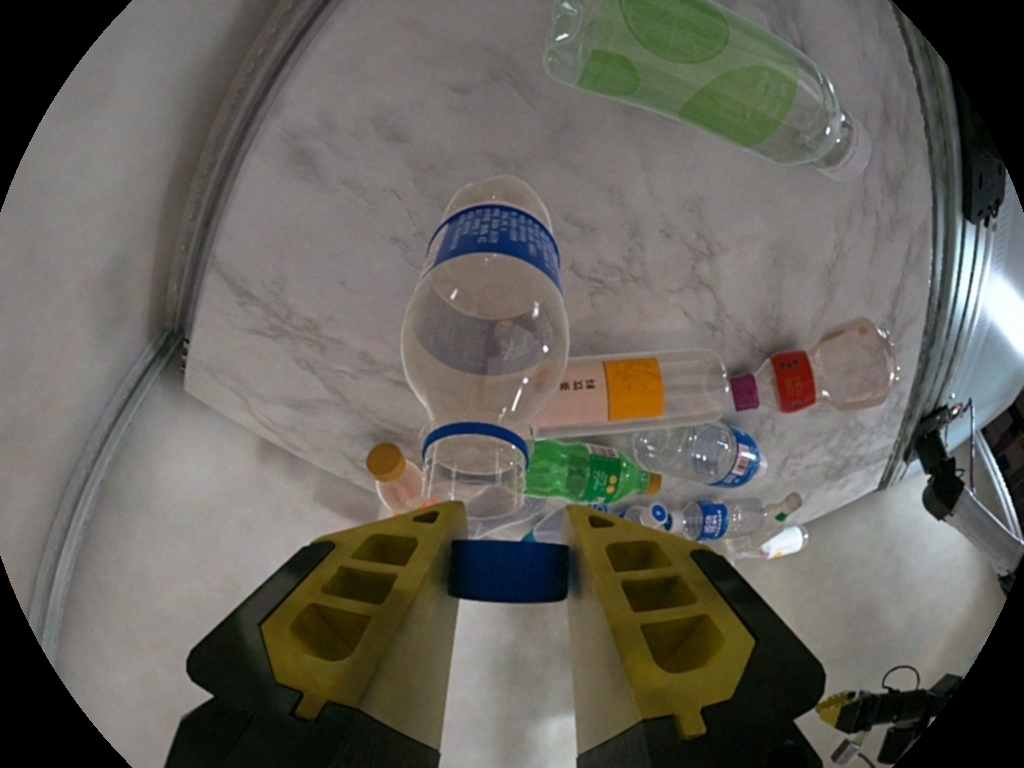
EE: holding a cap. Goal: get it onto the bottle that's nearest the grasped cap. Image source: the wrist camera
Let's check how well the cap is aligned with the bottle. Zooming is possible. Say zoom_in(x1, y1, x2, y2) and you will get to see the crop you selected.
zoom_in(410, 390, 700, 680)
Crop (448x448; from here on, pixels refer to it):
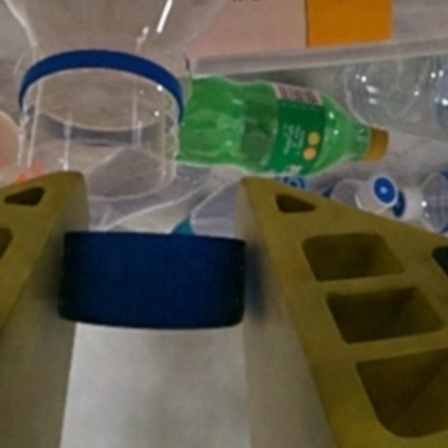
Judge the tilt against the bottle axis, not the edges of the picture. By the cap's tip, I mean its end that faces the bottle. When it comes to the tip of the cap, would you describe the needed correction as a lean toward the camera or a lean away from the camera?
Away
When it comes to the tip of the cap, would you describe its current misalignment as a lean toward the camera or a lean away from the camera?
Toward
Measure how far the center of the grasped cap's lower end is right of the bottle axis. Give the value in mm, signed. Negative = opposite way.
9.0
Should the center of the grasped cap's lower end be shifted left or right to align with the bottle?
left
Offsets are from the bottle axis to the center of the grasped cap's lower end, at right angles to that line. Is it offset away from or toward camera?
Toward
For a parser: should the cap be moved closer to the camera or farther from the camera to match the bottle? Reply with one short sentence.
It should be moved farther from the camera.
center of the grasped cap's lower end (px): (151, 241)
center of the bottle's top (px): (96, 174)
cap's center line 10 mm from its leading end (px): (148, 306)
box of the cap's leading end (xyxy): [55, 230, 247, 248]
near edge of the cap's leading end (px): (157, 232)
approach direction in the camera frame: [0.02, -0.75, 0.66]
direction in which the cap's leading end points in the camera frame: [0.04, -0.87, 0.50]
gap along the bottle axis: 11.0 mm
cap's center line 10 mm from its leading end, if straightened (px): (149, 306)
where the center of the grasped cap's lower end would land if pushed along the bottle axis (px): (153, 174)
